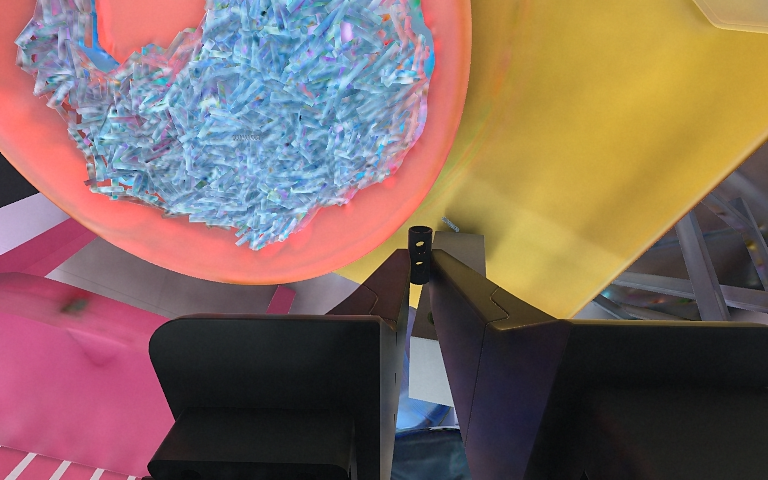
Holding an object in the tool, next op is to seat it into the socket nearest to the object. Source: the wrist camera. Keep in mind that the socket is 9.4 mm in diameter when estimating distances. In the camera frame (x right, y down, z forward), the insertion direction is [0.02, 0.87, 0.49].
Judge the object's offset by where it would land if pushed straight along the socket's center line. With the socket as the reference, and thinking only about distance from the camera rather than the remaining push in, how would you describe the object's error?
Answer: Closer to the camera than the target
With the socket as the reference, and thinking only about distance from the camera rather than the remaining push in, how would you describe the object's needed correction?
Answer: Further from the camera
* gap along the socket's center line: 20.3 mm
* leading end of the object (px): (418, 280)
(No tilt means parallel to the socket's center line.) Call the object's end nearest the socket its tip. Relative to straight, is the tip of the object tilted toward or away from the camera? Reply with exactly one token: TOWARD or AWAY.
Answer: TOWARD
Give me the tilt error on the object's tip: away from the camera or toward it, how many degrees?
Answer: Toward the camera, 9°
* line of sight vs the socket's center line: 48°
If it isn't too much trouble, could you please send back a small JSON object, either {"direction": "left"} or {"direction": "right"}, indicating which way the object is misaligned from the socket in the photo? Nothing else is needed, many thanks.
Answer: {"direction": "left"}
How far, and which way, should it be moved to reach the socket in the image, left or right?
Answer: 9.1 mm right
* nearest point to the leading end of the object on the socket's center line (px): (445, 274)
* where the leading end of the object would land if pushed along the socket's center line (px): (416, 324)
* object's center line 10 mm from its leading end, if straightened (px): (419, 255)
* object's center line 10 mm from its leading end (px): (419, 253)
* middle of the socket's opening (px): (441, 318)
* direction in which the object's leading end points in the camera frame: [0.00, 0.93, 0.36]
